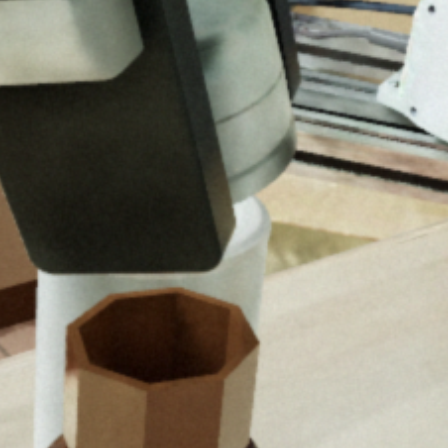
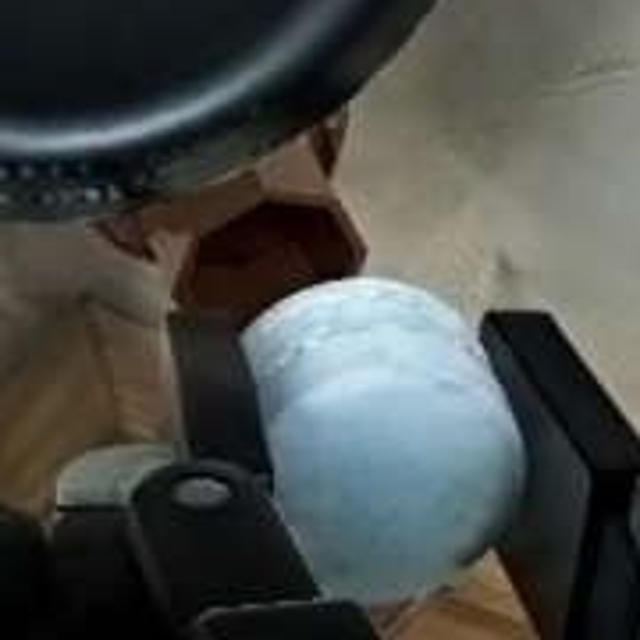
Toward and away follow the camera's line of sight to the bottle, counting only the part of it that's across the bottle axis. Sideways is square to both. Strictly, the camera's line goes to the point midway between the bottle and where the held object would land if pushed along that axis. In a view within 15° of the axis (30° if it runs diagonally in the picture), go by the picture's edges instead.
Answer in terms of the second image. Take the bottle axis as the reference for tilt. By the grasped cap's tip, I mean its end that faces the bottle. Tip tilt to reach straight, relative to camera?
13.7° toward the camera.

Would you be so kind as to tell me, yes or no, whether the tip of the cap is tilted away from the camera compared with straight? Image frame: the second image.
Yes

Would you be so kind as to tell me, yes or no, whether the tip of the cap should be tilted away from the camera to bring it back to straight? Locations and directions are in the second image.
No

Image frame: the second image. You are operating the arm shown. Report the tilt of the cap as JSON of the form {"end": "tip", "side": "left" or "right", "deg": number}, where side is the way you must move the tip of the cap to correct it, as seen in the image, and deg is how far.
{"end": "tip", "side": "left", "deg": 3.4}

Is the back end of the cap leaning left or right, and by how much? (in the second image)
Left, 3.4°

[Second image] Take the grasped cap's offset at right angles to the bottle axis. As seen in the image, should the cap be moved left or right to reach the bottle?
Left

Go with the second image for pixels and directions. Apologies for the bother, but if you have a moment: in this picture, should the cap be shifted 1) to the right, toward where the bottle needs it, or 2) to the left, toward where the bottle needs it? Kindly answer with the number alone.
2

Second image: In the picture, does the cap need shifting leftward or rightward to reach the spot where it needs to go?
It needs shifting leftward.
